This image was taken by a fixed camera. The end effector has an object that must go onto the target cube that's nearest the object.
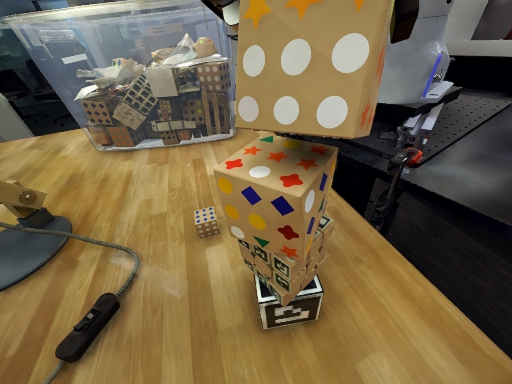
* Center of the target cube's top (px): [277, 156]
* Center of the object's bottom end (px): [307, 133]
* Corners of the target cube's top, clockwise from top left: [211, 167], [263, 132], [339, 145], [300, 196]
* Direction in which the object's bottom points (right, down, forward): [-0.06, 0.94, 0.32]
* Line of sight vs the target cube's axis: 61.2 degrees
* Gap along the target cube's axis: 15.5 mm
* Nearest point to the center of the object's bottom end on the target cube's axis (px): [276, 131]
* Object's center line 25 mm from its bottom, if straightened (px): [310, 81]
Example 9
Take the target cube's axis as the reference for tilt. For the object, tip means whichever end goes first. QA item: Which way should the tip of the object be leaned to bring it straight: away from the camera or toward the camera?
The tip should be leaned 20.4° away from the camera.
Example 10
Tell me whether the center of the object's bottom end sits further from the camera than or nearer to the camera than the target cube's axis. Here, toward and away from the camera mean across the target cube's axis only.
Nearer
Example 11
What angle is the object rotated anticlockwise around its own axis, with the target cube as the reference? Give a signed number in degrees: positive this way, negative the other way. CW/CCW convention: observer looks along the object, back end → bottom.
1.8
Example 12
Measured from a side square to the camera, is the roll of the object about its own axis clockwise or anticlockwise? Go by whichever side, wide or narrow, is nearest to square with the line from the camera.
Clockwise
